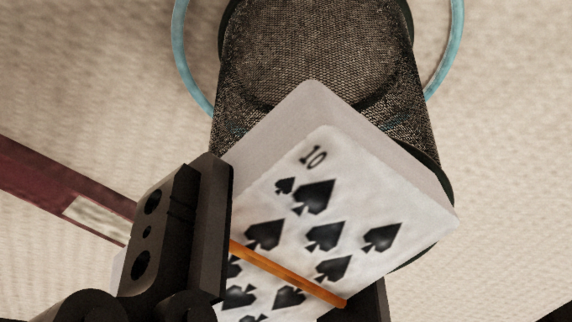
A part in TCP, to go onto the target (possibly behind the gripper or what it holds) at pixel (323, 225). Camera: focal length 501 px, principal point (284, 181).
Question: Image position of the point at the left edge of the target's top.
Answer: (195, 230)

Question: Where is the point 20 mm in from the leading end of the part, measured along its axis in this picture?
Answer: (280, 275)

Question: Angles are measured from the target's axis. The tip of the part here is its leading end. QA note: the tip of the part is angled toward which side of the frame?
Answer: Left

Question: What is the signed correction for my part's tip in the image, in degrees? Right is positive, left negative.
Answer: 7.9°

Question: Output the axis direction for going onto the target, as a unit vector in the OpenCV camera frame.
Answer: [-0.01, -0.76, 0.65]

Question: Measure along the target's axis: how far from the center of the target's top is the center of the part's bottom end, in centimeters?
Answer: 0.93 cm

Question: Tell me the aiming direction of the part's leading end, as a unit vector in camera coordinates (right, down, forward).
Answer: [-0.14, -0.68, 0.72]

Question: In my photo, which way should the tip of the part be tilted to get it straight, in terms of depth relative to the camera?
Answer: Toward the camera

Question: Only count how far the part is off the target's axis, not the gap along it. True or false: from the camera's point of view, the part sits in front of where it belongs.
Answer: True

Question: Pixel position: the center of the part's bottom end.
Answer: (271, 219)

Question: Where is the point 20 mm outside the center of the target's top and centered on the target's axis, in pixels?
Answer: (327, 279)

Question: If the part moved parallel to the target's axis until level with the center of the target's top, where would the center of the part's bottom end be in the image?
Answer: (271, 194)

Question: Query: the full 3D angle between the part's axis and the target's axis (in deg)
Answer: 9.9°
